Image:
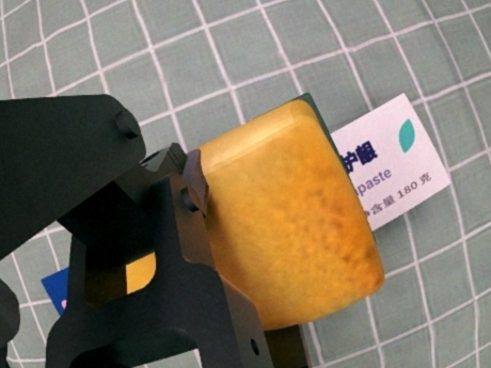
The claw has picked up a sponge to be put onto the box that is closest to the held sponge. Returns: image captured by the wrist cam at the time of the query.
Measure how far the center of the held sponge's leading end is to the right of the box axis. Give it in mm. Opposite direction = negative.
+0.1

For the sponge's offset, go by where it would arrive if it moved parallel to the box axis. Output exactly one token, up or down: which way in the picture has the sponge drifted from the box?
up

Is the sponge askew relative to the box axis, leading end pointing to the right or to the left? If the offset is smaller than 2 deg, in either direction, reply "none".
Right

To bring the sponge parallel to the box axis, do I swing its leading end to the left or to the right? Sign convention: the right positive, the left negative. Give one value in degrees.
-5

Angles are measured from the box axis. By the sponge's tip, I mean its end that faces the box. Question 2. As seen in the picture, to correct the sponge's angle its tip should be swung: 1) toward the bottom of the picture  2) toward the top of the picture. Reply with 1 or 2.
1

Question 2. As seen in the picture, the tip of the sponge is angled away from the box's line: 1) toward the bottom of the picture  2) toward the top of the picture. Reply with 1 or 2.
2

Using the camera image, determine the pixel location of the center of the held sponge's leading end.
[230, 222]

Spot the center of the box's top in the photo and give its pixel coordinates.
[234, 244]

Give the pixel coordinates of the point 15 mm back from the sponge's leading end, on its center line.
[223, 245]

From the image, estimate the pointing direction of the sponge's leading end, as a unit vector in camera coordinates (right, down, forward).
[0.25, -0.41, 0.88]

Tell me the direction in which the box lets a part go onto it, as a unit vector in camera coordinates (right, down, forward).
[0.18, 0.05, 0.98]

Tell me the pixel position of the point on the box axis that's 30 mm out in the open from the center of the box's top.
[229, 259]

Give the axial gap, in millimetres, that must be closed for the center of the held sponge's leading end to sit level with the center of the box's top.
Hard to tell from nearly end-on: about 23 to 41 mm. A side view would help.

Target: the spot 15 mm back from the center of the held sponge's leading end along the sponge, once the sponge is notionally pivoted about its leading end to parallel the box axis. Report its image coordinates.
[226, 227]
